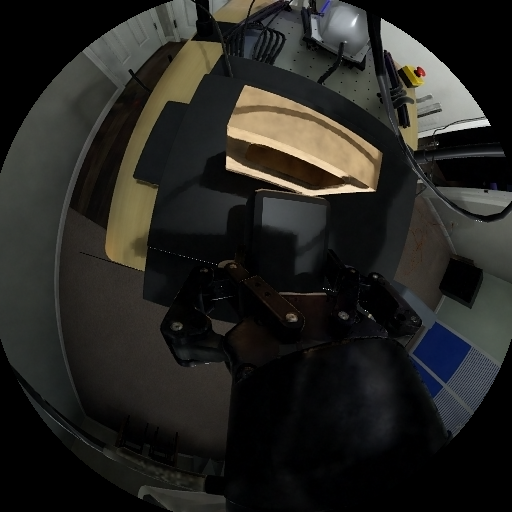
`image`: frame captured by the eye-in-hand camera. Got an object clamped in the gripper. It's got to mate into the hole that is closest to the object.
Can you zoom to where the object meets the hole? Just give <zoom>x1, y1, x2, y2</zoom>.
<zoom>190, 100, 430, 340</zoom>
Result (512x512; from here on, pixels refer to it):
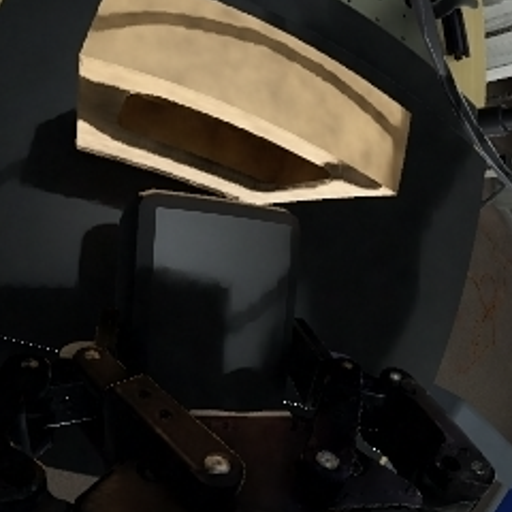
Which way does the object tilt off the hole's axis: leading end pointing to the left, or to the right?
left
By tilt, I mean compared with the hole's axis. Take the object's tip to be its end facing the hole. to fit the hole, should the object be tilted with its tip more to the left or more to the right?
right
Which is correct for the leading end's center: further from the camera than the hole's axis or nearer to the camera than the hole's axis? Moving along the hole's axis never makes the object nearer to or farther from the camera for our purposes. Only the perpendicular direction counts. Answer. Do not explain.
further
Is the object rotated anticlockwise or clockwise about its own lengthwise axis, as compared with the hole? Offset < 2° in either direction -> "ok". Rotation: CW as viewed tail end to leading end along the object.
ok
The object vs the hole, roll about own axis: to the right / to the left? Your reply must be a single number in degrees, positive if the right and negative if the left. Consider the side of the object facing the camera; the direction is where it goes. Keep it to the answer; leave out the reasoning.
0
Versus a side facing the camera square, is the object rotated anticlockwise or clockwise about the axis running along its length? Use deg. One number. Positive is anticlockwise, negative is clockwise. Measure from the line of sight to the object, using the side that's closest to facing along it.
-20
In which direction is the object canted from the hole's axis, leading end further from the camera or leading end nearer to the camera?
further
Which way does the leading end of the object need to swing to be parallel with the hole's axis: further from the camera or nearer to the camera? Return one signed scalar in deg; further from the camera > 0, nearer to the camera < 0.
-3
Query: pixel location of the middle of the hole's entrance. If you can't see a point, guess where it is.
(220, 144)
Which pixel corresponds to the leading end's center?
(209, 204)
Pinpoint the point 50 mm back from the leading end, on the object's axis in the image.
(201, 319)
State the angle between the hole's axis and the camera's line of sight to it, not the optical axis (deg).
72°
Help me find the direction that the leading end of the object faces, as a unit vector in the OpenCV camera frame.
[0.06, -0.99, -0.14]
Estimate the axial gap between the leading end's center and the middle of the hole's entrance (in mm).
17.2 mm
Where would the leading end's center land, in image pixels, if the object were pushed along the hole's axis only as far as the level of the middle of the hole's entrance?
(219, 167)
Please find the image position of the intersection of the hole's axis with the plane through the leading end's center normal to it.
(207, 188)
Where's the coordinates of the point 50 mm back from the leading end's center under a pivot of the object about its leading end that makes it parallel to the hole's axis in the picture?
(175, 314)
